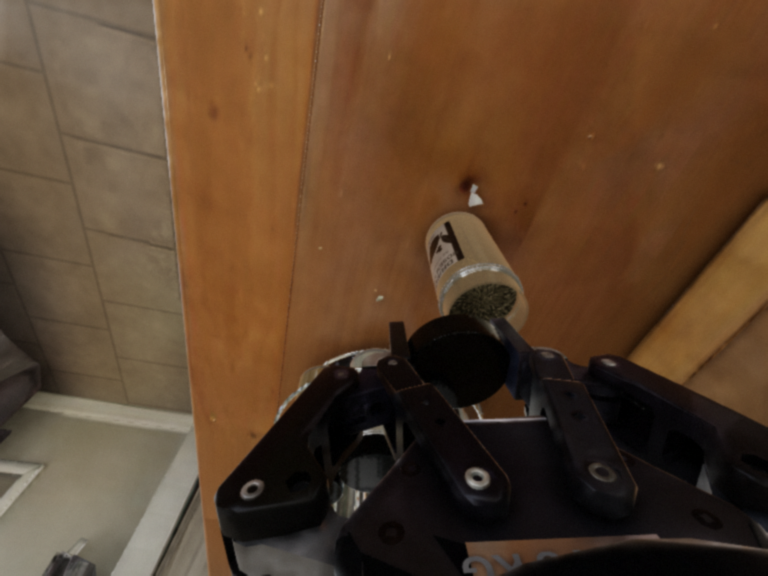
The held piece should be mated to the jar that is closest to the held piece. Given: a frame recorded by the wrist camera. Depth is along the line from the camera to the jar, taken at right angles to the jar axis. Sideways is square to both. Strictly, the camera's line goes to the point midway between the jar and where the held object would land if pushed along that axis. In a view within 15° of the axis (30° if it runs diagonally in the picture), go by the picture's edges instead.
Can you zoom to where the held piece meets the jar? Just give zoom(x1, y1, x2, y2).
zoom(290, 150, 590, 450)
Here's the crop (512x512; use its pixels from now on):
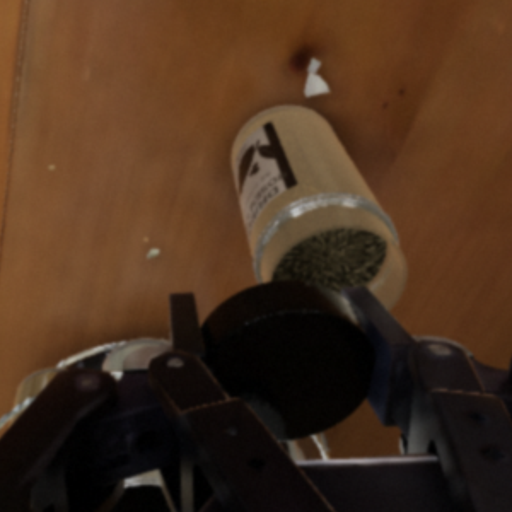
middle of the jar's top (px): (336,284)
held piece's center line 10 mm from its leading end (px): (285,375)
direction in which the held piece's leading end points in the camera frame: [-0.05, -0.51, 0.86]
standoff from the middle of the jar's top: 17.3 mm
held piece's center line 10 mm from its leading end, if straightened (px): (283,376)
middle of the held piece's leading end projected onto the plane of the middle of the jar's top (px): (267,306)
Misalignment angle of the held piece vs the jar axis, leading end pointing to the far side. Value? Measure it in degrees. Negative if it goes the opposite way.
0.3
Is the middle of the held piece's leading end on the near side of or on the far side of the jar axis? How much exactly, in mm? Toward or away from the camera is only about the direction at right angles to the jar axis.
far side, 1.1 mm
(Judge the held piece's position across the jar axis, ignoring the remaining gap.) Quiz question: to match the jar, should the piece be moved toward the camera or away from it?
Toward it
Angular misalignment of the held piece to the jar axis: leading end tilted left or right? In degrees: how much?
left, 3.5 deg
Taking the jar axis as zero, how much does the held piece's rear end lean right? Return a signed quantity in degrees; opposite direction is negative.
3.5
